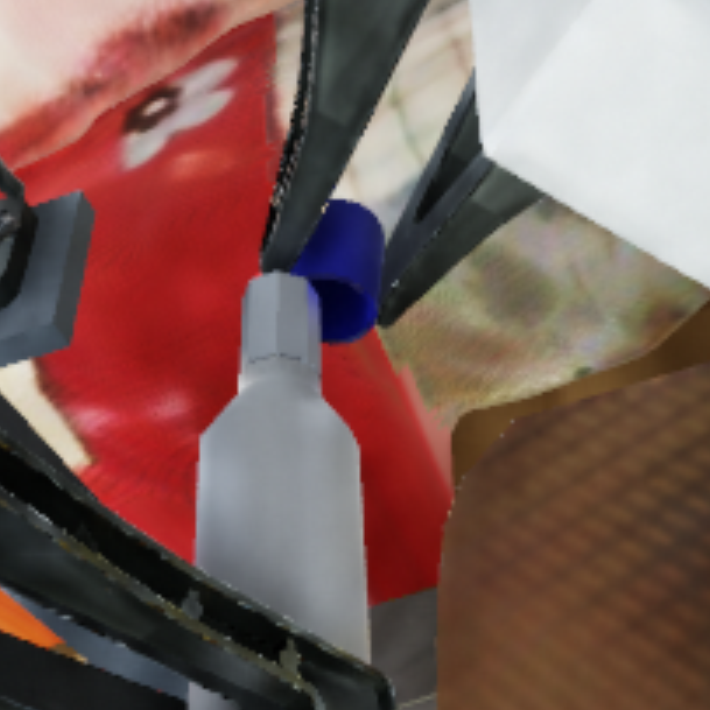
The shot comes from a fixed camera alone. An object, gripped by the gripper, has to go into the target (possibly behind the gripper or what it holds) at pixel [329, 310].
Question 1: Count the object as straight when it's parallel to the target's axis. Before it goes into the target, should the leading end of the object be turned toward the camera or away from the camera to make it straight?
away

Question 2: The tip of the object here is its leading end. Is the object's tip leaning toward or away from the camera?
It's leaning toward the camera.

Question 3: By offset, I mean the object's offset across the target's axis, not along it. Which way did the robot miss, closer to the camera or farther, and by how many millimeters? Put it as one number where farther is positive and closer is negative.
-4.1 mm

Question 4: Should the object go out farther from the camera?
Yes

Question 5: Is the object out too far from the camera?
No

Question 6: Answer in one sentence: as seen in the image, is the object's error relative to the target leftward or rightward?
Its error is leftward.

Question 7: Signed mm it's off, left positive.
9.1 mm

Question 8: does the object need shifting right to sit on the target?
yes

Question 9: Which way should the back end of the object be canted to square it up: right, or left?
It should be canted left.
